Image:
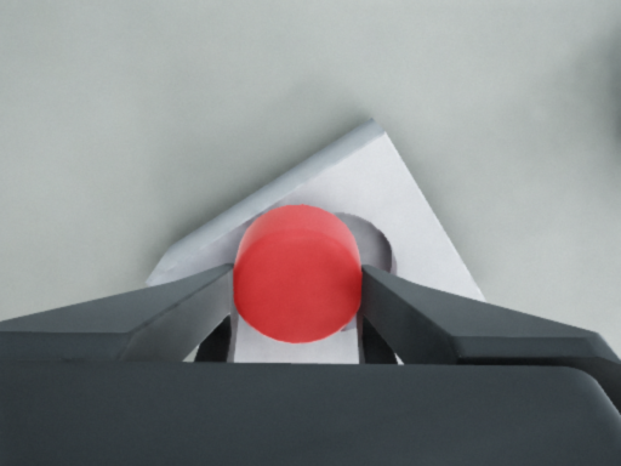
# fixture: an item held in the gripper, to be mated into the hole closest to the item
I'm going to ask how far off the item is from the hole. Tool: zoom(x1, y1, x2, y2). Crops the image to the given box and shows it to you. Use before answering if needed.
zoom(190, 80, 560, 450)
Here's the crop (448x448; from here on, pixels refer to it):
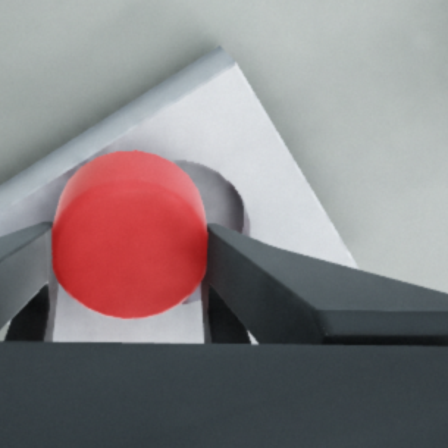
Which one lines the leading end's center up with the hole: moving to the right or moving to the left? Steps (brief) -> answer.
Leading end at [130, 219], hole at [172, 234]
Gap along the axis ≈ 4.5 mm
Pushed straight in, it lands at [131, 211]
Its miss has a component of 40.2 px to the left
Scale that way ≈ 4.68 px/mm
Offset = 40.2 / 4.68 = 8.6 mm
Answer: right
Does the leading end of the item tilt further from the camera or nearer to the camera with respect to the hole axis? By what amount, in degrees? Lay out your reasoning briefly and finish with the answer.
Leading end at [130, 219]
10 mm back along its center line: [129, 242]
If it were straight, that would be at [130, 237]
The difference has a component of 5.2 px further from the camera
At about 4.82 px/mm, that's 5.2 / 4.82 = 1.1 mm
Its tail end leans asin(1.1 / 10) = 6° that way, so its leading end points nearer to the camera
Answer: 6° nearer
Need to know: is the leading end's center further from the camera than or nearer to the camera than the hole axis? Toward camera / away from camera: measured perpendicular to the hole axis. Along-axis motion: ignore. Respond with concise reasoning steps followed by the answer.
Leading end at [130, 219], hole at [172, 234]
Gap along the axis ≈ 4.5 mm
Pushed straight in, it lands at [131, 211]
Its miss has a component of 25.3 px nearer to the camera
Scale that way ≈ 4.38 px/mm
Offset = 25.3 / 4.38 = 5.8 mm
Answer: nearer
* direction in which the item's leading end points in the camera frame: [0.00, -0.40, 0.91]
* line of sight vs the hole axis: 22°
